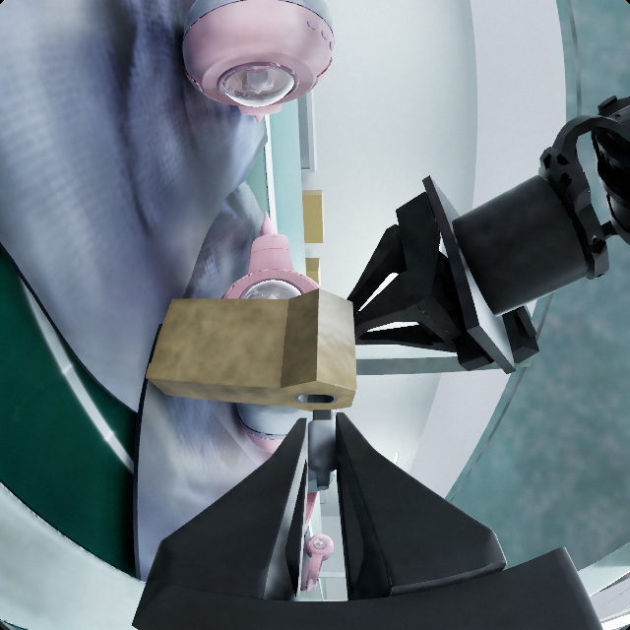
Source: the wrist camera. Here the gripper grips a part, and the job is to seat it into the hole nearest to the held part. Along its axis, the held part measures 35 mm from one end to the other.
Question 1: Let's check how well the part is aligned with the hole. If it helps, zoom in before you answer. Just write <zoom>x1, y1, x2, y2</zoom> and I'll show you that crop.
<zoom>240, 360, 410, 530</zoom>
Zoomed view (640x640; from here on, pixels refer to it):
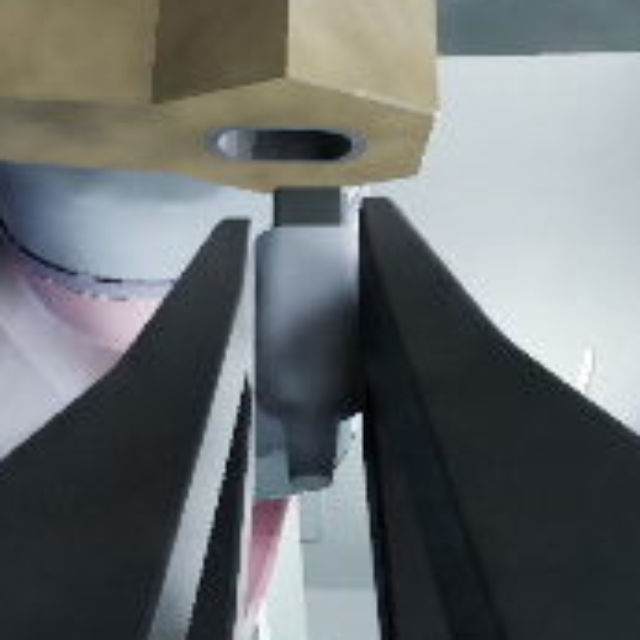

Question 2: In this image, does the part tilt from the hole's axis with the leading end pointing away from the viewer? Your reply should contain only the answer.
yes

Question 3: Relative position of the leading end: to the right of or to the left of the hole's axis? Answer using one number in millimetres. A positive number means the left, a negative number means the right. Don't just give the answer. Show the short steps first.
Leading end at (309, 193), hole at (285, 145)
Gap along the axis ≈ 5.7 mm
Pushed straight in, it lands at (310, 145)
Its miss has a component of 25.3 px to the right
Scale that way ≈ 8.95 px/mm
Offset = 25.3 / 8.95 = 2.8 mm
So: -2.8

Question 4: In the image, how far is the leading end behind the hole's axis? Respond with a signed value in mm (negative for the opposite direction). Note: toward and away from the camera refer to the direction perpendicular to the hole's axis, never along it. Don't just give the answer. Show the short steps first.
Leading end at (309, 193), hole at (285, 145)
Gap along the axis ≈ 5.7 mm
Pushed straight in, it lands at (310, 145)
Its miss has a component of 0.4 px toward the viewer
Scale that way ≈ 3.28 px/mm
Offset = 0.4 / 3.28 = 0.1 mm
So: -0.1
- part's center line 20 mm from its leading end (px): (310, 350)
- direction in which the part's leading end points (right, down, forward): [0.01, -0.57, 0.82]
